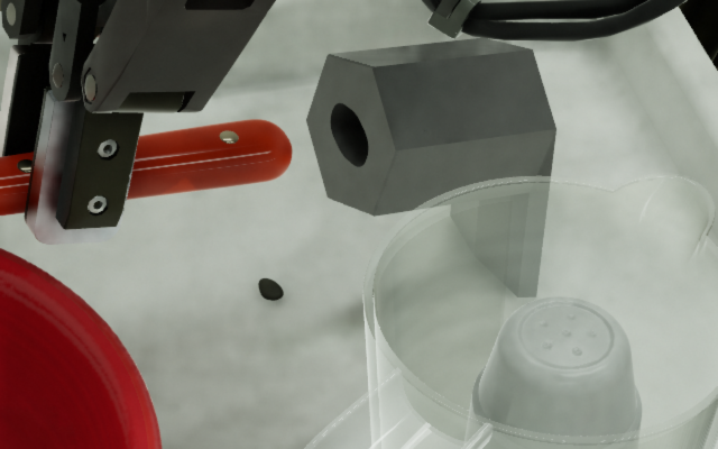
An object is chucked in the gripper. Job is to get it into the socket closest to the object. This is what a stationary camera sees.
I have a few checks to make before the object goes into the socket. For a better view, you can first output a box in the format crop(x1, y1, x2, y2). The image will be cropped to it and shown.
crop(70, 0, 490, 420)
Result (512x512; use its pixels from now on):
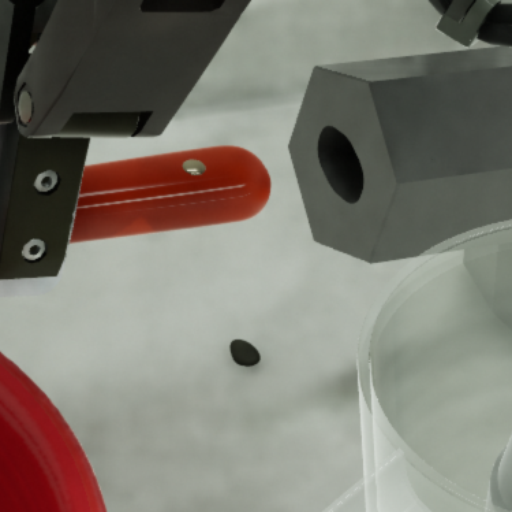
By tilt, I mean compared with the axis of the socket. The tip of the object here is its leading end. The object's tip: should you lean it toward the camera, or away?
away
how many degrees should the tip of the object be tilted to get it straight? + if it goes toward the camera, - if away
-7°
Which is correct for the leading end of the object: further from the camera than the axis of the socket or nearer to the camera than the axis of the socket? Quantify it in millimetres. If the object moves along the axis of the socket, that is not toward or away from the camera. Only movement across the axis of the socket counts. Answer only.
3.6 mm nearer
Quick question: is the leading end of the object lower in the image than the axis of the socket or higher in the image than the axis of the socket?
Lower
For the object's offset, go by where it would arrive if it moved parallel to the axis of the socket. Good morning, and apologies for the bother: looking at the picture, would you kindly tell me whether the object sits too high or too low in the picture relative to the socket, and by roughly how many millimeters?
Too low, by 0.8 mm
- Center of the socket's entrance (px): [340, 164]
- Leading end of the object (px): [267, 177]
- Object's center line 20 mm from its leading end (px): [173, 191]
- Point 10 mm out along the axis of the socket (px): [298, 169]
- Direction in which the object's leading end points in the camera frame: [0.90, -0.15, 0.40]
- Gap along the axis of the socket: 19.4 mm
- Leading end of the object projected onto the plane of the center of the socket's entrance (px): [350, 167]
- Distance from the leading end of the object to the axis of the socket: 3.7 mm
